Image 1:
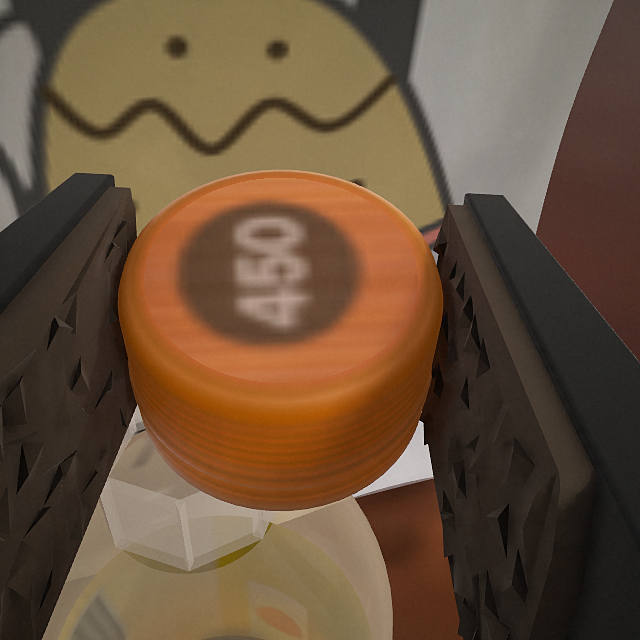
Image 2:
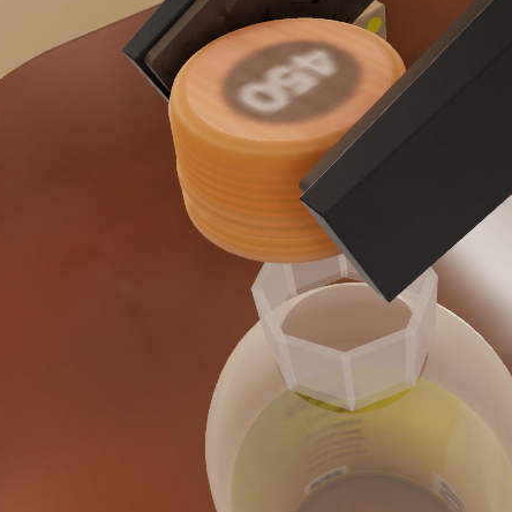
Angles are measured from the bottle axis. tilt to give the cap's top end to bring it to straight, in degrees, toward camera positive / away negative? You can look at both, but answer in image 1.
-5°
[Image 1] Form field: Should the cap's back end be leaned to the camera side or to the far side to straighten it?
The back end should be leaned 5° to the far side.
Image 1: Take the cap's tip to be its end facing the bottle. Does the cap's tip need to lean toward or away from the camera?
It needs to lean toward the camera.
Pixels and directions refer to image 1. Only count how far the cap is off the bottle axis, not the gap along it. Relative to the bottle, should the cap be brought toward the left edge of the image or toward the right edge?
It should be brought toward the left edge.
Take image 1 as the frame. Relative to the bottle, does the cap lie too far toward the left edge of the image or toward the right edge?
It lies too far toward the right edge.
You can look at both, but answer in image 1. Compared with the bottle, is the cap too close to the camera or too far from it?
Too close
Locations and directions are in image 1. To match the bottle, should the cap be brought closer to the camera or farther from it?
Farther
